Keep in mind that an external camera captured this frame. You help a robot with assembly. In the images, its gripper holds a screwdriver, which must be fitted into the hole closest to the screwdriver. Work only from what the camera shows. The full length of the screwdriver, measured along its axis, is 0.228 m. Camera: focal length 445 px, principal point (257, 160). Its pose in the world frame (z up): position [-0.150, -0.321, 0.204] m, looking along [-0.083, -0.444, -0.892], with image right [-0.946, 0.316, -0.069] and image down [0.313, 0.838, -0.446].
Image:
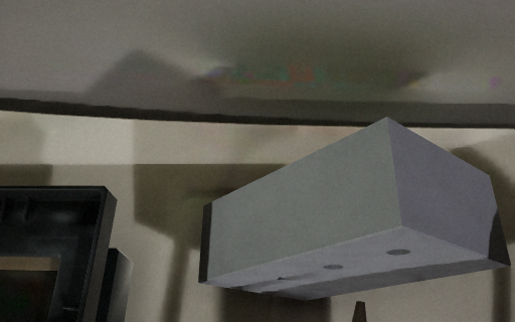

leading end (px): (360, 301)
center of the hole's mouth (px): (333, 267)
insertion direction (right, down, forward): [0.01, -0.89, 0.45]
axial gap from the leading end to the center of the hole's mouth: 10.8 mm
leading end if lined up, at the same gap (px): (335, 302)
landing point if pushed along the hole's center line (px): (357, 265)
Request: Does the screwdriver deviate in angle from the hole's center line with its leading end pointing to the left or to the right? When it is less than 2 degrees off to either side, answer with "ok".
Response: right
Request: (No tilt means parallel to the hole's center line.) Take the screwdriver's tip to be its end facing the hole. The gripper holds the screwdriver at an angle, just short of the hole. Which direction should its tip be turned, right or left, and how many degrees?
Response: Left, 9 degrees
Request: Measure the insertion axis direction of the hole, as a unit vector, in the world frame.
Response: [-0.33, -0.94, 0.00]
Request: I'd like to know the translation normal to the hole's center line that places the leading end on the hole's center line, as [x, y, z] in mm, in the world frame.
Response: [6.7, -2.3, -2.4]
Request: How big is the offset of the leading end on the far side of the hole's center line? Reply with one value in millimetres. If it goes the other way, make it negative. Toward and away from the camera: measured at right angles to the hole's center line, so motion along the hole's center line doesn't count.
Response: -1.5
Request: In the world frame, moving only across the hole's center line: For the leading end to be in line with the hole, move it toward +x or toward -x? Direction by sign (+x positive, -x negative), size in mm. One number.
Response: +6.7
